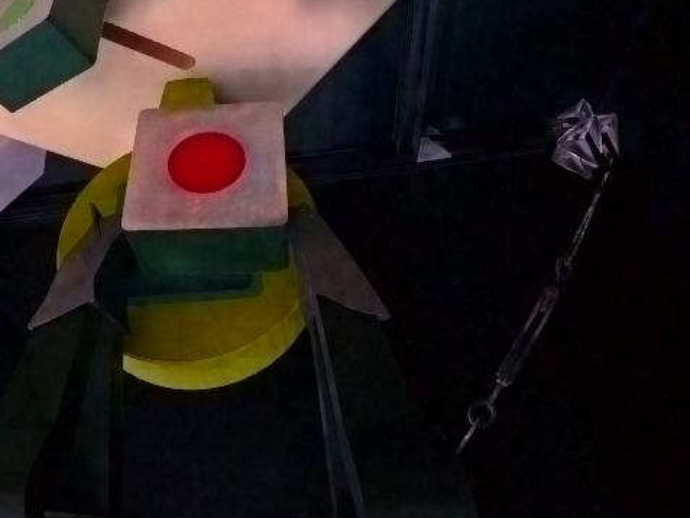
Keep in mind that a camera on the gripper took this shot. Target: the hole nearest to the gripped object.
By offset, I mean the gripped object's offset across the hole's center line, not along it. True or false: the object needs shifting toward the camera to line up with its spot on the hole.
False

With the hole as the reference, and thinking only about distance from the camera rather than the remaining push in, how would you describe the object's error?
Closer to the camera than the target

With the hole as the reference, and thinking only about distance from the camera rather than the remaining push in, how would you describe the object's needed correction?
Further from the camera

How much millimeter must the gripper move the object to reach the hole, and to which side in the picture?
10 mm to the left

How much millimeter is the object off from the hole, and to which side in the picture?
10 mm to the right

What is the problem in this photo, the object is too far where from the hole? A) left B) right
B

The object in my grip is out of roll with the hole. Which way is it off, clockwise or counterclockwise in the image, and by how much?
Clockwise, by 3°.

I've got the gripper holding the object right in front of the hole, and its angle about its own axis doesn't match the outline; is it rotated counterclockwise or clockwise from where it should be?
It's rotated 3° clockwise from where it should be.

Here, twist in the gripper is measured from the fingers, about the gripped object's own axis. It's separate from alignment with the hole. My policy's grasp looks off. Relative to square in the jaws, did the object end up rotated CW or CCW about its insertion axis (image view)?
CW

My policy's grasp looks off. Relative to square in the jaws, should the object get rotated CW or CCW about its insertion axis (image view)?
CCW

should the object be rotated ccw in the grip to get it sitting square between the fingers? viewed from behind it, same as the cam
yes
